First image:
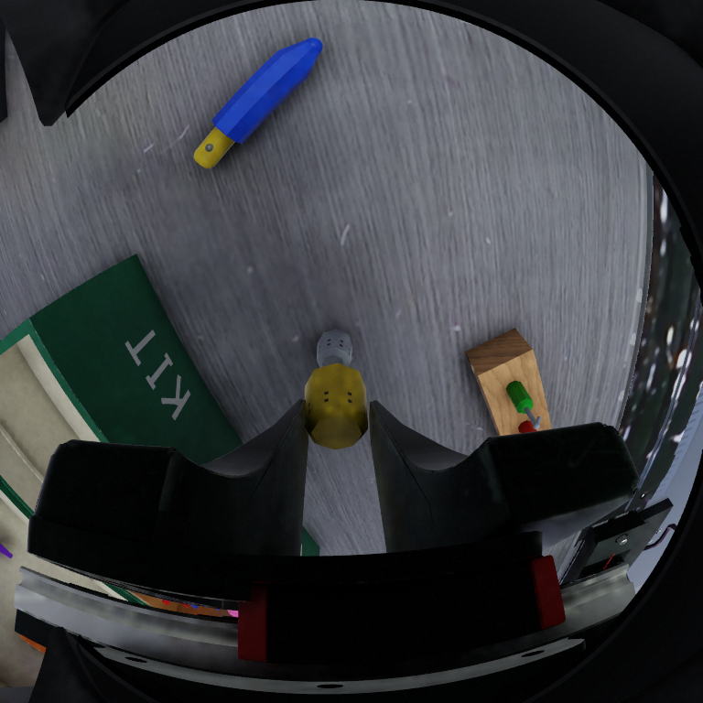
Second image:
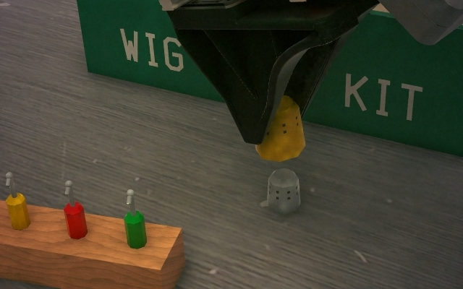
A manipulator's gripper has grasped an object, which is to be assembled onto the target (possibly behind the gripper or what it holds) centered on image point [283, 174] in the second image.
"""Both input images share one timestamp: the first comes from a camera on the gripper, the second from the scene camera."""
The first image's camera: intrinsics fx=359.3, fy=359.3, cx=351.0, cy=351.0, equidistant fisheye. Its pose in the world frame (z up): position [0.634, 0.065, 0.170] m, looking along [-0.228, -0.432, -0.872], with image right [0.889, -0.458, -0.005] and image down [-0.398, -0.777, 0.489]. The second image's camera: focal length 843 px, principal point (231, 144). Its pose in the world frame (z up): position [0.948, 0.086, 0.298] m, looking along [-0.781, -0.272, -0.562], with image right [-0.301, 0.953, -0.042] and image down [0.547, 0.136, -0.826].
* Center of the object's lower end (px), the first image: (335, 387)
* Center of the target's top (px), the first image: (333, 365)
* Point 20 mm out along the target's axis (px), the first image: (331, 388)
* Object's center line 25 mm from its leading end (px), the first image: (336, 428)
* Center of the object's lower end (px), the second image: (280, 148)
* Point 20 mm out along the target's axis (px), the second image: (283, 144)
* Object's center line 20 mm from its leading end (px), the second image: (276, 116)
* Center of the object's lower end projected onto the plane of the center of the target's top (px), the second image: (280, 175)
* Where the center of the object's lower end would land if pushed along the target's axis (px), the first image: (337, 365)

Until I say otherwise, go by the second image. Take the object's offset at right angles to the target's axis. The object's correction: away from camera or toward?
Away from the camera.

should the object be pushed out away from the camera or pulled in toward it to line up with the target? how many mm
pushed out away from the camera, 1 mm

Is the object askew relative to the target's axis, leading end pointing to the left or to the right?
Right

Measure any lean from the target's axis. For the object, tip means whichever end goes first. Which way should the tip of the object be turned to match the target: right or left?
Left

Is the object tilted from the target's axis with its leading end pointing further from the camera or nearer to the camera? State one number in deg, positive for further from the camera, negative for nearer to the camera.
-1

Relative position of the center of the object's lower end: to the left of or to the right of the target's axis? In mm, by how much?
Left, 1 mm

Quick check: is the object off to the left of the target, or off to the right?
It's off to the left.

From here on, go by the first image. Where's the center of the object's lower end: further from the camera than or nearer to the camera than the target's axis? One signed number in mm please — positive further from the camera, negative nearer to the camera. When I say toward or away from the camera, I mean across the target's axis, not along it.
0

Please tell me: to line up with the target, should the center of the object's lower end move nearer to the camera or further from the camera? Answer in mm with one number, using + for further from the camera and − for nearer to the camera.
0
